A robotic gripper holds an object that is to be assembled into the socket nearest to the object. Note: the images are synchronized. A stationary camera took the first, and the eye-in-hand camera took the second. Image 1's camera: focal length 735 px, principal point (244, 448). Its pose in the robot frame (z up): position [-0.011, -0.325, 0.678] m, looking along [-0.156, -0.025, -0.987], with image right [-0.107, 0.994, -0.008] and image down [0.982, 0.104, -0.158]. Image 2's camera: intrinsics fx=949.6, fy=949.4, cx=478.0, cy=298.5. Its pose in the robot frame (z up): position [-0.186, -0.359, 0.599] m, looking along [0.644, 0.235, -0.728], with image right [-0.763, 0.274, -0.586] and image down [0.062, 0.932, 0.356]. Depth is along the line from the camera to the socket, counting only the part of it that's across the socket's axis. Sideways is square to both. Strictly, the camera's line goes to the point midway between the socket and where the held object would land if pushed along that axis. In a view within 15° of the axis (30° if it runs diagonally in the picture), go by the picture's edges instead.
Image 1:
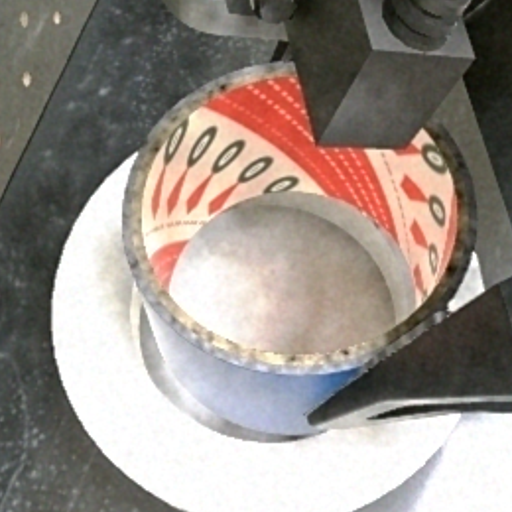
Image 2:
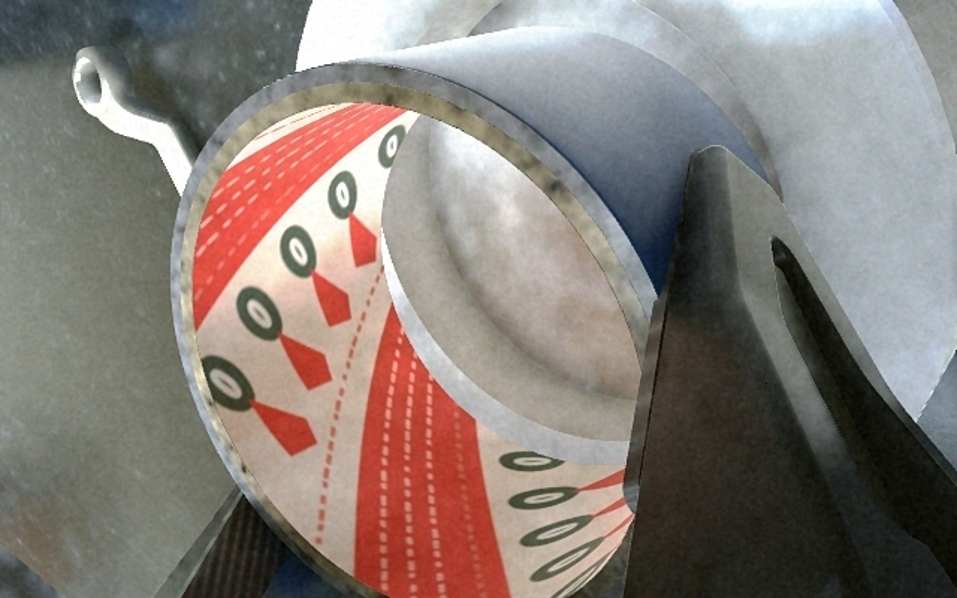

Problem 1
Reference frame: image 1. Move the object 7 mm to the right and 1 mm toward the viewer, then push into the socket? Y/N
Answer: No. That move goes the wrong way. Swing the object's tail end 5.6 degrees toward the viewer, pivoting on its leading end. Shift the object 7 mm to the left and 1 mm toward the viewer. Then slide it straight in.
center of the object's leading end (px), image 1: (291, 300)
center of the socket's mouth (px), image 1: (268, 307)
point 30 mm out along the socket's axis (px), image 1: (271, 267)
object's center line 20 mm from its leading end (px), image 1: (293, 267)
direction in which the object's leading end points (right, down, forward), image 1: [0.03, 0.26, 0.97]
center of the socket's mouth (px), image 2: (554, 228)
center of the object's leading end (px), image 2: (551, 273)
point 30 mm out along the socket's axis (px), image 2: (452, 287)
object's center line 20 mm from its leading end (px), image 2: (493, 310)
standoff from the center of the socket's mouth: 5 mm
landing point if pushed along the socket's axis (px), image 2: (567, 263)
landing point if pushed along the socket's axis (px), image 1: (290, 306)
